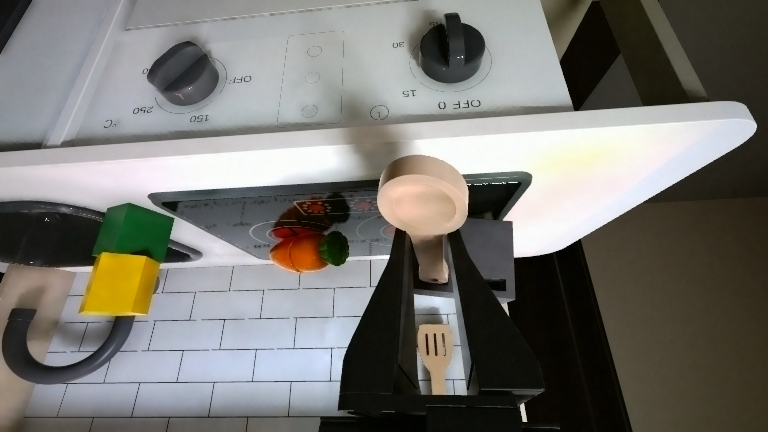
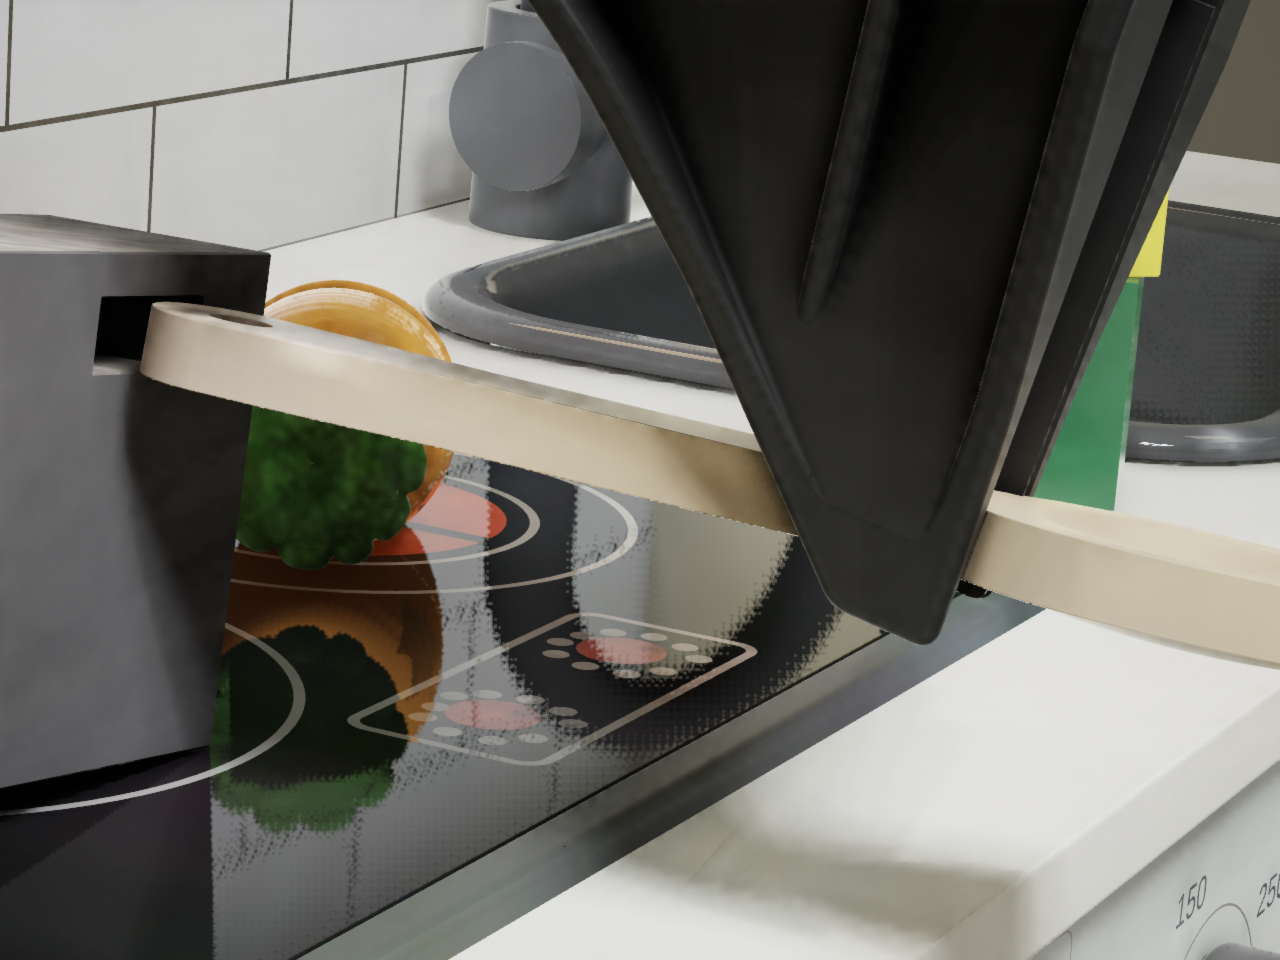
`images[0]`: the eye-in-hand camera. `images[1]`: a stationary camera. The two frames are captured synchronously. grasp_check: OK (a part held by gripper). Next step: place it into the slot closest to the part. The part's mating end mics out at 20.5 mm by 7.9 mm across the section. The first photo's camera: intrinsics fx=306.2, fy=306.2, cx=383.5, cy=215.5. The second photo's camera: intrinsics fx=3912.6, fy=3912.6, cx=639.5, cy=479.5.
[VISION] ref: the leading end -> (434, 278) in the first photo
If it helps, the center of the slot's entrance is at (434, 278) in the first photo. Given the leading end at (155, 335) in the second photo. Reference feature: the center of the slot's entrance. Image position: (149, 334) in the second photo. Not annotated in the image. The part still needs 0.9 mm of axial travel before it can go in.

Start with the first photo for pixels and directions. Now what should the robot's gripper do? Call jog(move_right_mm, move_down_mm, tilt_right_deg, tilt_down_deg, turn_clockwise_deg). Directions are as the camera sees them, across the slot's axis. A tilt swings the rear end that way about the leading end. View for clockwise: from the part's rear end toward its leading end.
jog(0.0, -0.1, 5, 4, -1)
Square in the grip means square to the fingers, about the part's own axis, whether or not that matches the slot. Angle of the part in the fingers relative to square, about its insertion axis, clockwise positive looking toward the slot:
+9°
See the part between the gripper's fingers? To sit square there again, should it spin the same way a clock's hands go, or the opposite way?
It should spin the opposite way to a clock's hands, by 9°.
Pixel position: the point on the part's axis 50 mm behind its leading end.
(431, 257)
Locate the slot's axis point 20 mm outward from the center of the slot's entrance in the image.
(436, 273)
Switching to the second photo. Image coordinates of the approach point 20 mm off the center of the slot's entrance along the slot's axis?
(297, 362)
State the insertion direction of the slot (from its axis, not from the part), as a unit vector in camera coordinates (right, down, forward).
[-0.89, -0.17, 0.42]
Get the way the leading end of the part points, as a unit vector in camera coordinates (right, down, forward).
[-0.92, -0.23, 0.32]
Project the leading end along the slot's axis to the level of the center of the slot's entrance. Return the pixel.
(148, 333)
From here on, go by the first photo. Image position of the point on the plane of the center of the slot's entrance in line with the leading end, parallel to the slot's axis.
(434, 278)
